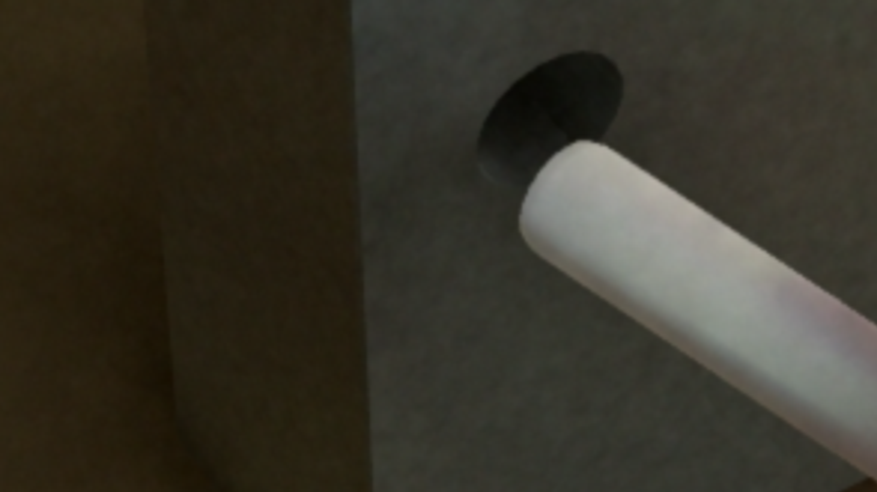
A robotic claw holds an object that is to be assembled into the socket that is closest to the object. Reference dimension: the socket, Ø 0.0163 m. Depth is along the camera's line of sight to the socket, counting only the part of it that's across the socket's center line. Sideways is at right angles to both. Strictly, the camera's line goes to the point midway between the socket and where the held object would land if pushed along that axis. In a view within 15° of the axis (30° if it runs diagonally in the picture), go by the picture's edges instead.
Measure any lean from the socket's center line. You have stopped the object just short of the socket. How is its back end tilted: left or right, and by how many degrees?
Right, 14°
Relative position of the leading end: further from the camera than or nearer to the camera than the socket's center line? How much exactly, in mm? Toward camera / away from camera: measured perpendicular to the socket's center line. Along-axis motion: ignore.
nearer, 5.4 mm
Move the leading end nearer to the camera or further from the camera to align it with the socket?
further
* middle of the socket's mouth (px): (550, 119)
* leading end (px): (555, 188)
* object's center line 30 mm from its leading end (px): (795, 349)
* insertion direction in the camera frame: [-0.50, -0.61, 0.62]
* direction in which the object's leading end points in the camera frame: [-0.70, -0.47, 0.54]
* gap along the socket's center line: 10.4 mm
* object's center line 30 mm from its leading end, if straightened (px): (732, 396)
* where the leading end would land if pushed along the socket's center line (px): (496, 120)
